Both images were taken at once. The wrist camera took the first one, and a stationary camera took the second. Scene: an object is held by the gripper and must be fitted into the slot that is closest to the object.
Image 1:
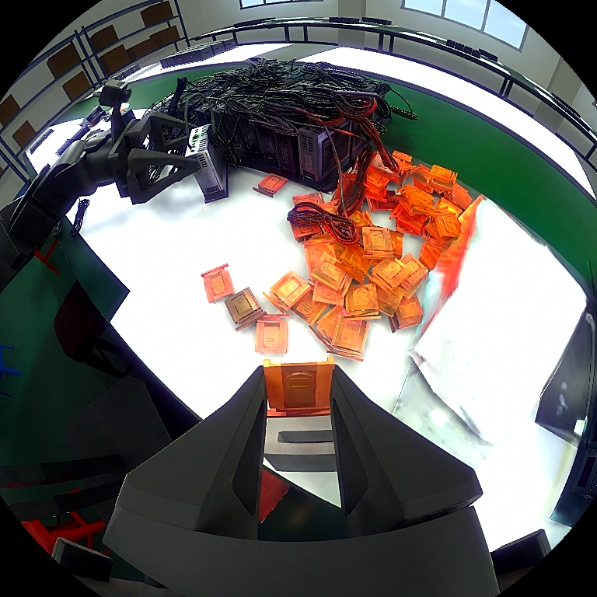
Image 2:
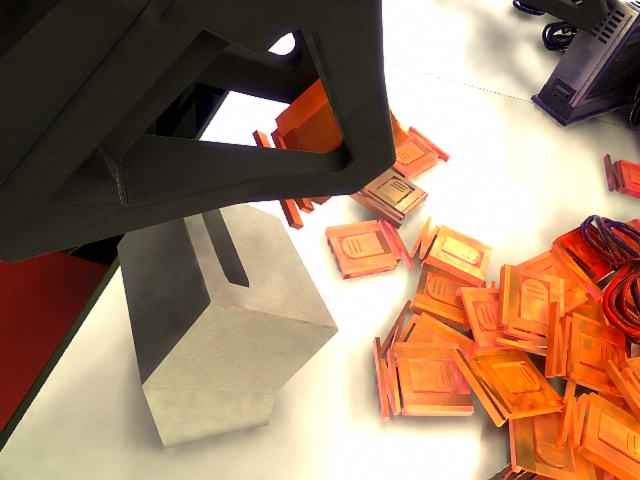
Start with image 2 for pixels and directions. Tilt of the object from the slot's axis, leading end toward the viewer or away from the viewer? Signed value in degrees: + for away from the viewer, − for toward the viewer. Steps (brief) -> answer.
Leading end at (274,179)
20 mm back along its center line: (330,132)
If it were straight, that would be at (320,121)
The difference has a component of 1.3 px toward the viewer
At about 0.68 px/mm, that's 1.3 / 0.68 = 1.9 mm
Its rear end leans asin(1.9 / 20) = 5° that way, so its leading end points away from the viewer
So: 5
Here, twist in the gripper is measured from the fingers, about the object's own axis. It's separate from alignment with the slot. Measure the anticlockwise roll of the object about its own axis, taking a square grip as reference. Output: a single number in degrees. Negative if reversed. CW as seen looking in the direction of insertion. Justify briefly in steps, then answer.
Across its leading end, its midline runs from (256,136) to (294,228)
Square in the fingers, that would run from (258,136) to (292,227)
So it's rolled about 2° anticlockwise
So: 2
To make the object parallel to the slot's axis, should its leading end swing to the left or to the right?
right
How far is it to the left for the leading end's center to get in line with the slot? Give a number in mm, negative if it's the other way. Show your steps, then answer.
Leading end at (274,179), slot at (221,239)
Gap along the axis ≈ 23.5 mm
Pushed straight in, it lands at (225,240)
Its miss has a component of 4.1 px to the right
Scale that way ≈ 3.55 px/mm
Offset = 4.1 / 3.55 = 1.2 mm
So: 1.2
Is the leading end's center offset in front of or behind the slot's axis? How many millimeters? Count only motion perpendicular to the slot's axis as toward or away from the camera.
behind, 1.1 mm
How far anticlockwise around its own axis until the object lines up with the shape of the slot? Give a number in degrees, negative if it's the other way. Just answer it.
-8
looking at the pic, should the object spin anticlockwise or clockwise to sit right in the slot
clockwise
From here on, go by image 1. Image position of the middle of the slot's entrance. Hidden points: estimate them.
(308,436)
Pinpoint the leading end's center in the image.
(299,414)
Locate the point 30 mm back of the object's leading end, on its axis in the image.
(299,372)
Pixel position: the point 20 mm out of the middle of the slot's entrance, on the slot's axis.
(301,420)
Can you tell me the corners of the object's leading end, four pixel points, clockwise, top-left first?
(267,411), (331,408), (332,415), (267,418)
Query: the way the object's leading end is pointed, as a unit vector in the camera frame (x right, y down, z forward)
[0.01, 0.89, 0.46]
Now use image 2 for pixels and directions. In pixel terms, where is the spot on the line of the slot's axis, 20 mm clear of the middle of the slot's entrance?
(262,187)
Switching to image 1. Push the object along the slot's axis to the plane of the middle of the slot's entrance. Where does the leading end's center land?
(308,434)
